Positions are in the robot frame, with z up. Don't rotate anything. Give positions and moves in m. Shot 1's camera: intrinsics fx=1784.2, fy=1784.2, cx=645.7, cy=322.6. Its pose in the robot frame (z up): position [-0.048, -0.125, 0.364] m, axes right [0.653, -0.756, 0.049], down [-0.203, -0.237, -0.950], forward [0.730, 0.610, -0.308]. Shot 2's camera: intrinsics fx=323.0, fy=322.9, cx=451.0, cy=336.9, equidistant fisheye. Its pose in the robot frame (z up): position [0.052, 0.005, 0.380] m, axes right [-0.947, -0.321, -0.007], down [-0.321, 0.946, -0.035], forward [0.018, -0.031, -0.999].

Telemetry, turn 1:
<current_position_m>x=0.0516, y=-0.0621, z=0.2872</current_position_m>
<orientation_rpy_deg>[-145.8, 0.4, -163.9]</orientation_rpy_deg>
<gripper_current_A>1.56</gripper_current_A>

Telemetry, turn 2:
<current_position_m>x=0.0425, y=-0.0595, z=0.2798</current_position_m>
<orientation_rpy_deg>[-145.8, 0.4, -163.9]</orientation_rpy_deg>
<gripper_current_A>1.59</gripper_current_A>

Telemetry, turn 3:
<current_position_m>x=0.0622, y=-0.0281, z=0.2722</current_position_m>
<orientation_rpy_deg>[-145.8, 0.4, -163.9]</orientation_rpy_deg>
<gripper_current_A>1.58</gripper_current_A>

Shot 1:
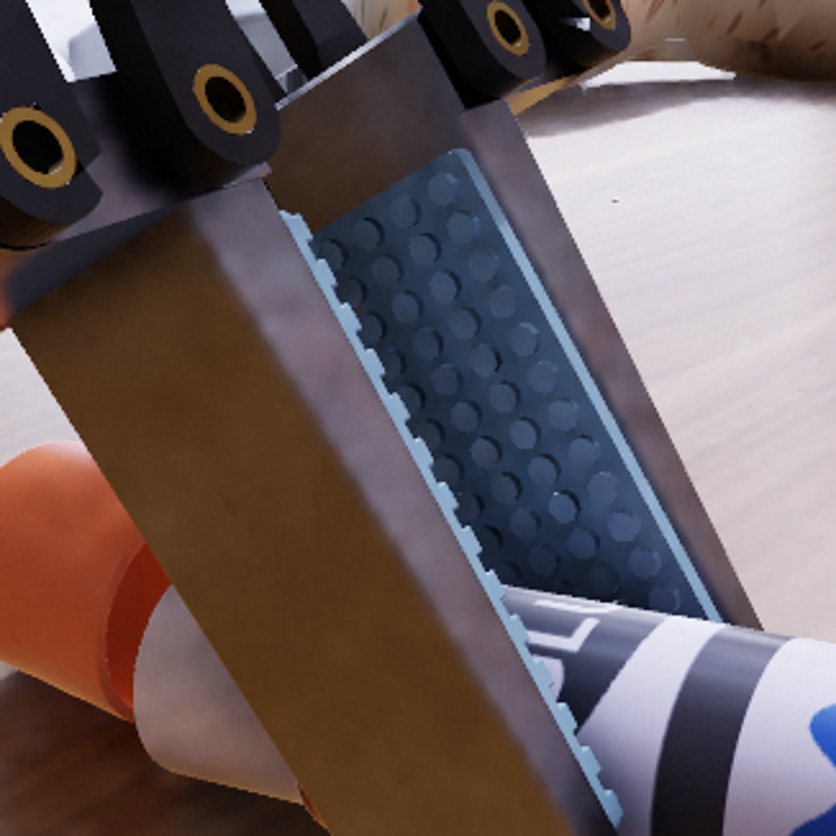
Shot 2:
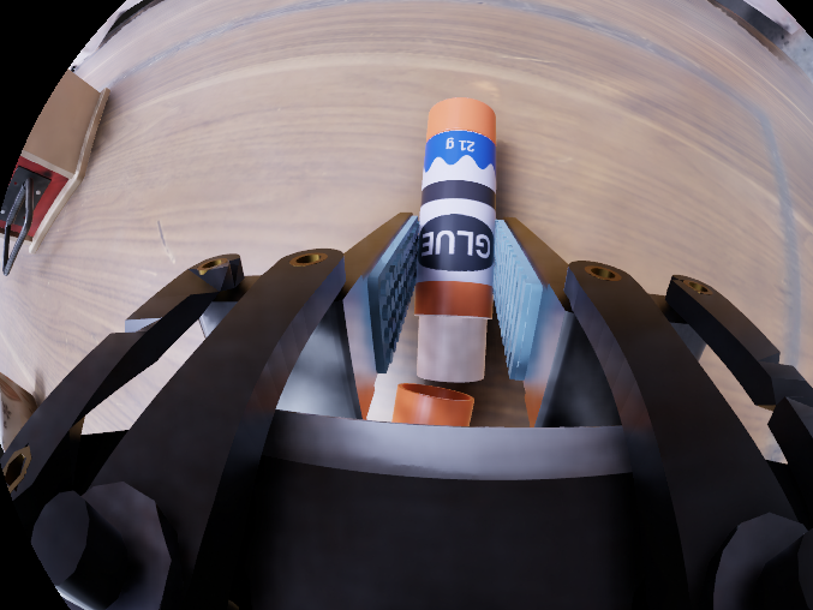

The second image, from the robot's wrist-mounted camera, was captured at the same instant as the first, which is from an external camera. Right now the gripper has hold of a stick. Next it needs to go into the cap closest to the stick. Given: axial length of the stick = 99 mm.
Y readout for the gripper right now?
-0.0281
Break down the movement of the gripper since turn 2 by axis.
x=0.0197, y=0.0314, z=-0.0076
